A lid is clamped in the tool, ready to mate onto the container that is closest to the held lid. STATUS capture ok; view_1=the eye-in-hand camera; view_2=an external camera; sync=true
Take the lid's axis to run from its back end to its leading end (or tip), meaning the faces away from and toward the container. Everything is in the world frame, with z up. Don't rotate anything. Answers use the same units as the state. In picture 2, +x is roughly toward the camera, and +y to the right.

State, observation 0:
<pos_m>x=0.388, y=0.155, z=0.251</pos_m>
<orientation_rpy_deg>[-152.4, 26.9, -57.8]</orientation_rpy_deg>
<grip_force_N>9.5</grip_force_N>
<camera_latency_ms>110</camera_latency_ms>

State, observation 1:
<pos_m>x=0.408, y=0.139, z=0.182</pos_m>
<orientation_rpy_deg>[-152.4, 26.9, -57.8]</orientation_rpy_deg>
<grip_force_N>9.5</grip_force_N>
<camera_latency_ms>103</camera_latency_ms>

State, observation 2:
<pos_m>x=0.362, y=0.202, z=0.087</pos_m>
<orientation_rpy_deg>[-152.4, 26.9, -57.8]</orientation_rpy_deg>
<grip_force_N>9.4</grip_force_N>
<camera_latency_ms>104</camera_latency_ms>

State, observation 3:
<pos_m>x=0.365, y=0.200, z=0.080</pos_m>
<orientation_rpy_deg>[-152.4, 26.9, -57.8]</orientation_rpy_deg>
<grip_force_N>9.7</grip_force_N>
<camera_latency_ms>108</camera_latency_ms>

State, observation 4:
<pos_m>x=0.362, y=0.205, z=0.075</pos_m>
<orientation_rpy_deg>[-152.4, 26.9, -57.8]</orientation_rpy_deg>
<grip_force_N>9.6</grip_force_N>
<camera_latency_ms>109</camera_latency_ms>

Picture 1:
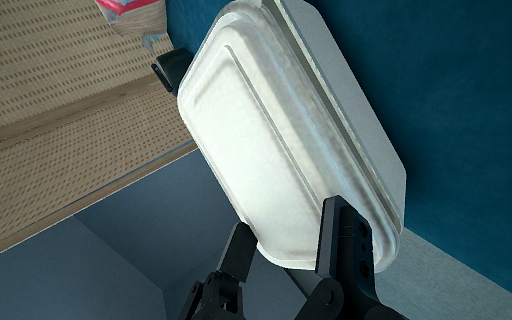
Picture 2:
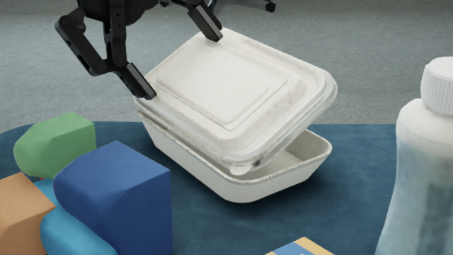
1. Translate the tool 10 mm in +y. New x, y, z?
x=0.362, y=0.215, z=0.075
